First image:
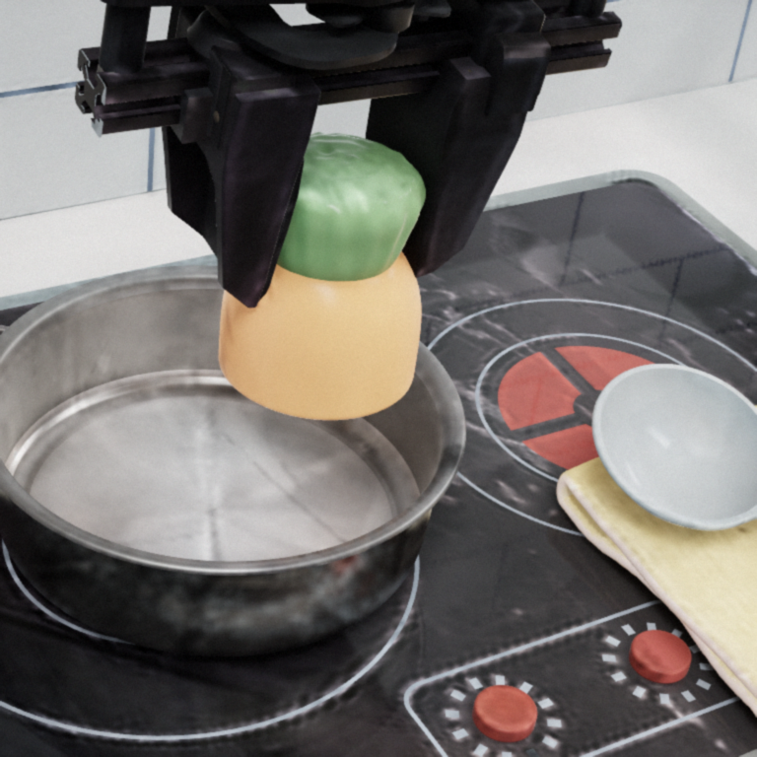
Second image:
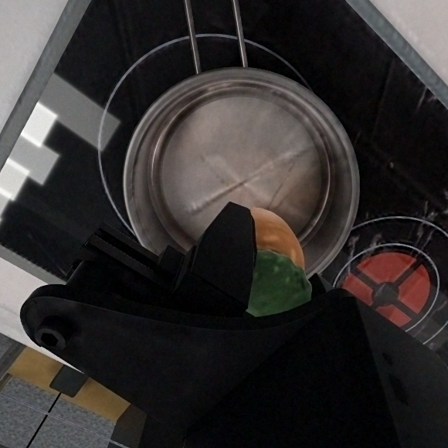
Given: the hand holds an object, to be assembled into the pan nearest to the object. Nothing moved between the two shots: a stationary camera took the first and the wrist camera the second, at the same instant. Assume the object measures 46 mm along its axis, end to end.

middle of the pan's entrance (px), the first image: (219,406)
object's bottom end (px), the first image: (316,367)
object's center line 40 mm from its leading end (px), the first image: (335,179)
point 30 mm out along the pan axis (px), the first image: (230,280)
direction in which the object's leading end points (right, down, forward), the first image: [-0.11, 0.84, 0.53]
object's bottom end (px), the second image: (251,253)
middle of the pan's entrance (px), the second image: (241,199)
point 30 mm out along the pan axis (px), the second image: (242,223)
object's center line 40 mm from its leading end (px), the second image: (263,300)
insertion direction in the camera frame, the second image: [-0.07, -0.44, 0.90]
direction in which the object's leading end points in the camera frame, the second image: [-0.13, -0.40, 0.91]
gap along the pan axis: 14.4 mm
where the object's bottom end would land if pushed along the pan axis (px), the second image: (250,239)
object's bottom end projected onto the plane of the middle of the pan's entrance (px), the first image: (309,425)
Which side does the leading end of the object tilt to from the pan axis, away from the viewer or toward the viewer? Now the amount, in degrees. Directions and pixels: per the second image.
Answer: away, 2 deg
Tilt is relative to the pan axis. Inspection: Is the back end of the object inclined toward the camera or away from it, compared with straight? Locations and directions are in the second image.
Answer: The back end is inclined 2° toward the camera.
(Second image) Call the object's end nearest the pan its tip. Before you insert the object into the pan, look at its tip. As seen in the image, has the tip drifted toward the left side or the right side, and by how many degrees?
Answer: The left side, 4 degrees
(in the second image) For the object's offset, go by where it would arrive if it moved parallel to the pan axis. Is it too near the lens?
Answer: No
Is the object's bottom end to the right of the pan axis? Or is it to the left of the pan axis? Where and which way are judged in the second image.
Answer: right
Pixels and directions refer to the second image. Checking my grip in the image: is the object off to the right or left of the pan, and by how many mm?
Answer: Right, 2.9 mm
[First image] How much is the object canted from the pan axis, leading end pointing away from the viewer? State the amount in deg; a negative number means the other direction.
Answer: -4
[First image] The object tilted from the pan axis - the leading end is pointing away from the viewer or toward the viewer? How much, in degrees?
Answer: toward, 4 deg
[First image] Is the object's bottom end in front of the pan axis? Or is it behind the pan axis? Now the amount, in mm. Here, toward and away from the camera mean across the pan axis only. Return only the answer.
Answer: in front, 3.3 mm
